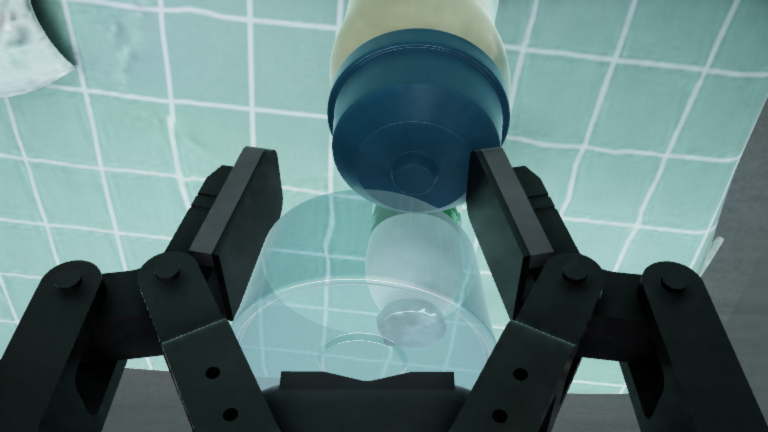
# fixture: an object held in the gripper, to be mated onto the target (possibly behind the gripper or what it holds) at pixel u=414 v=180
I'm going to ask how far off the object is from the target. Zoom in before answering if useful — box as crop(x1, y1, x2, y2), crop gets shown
crop(210, 62, 580, 432)
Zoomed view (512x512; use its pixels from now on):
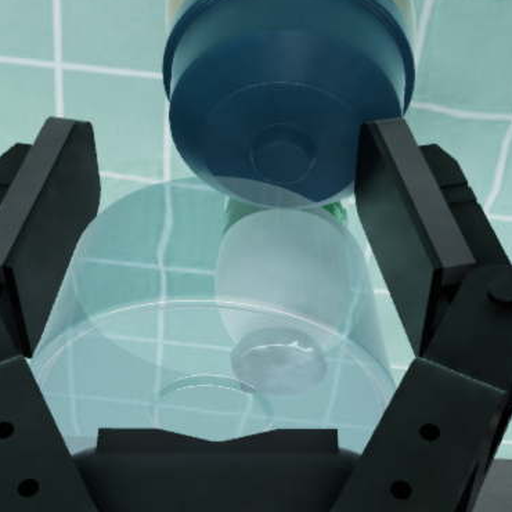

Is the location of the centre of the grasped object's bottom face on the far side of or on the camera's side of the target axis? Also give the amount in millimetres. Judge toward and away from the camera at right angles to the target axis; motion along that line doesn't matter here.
Far side, 2.6 mm

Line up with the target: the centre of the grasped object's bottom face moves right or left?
Right

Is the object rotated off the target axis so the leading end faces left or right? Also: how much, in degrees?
Left, 1 degree
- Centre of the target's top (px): [282, 164]
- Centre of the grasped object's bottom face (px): [220, 286]
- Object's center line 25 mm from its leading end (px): [211, 415]
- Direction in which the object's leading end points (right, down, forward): [0.04, -0.70, 0.72]
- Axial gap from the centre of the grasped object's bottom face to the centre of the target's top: 27.2 mm
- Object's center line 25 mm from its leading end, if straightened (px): [207, 416]
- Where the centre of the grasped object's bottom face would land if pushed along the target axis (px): [232, 171]
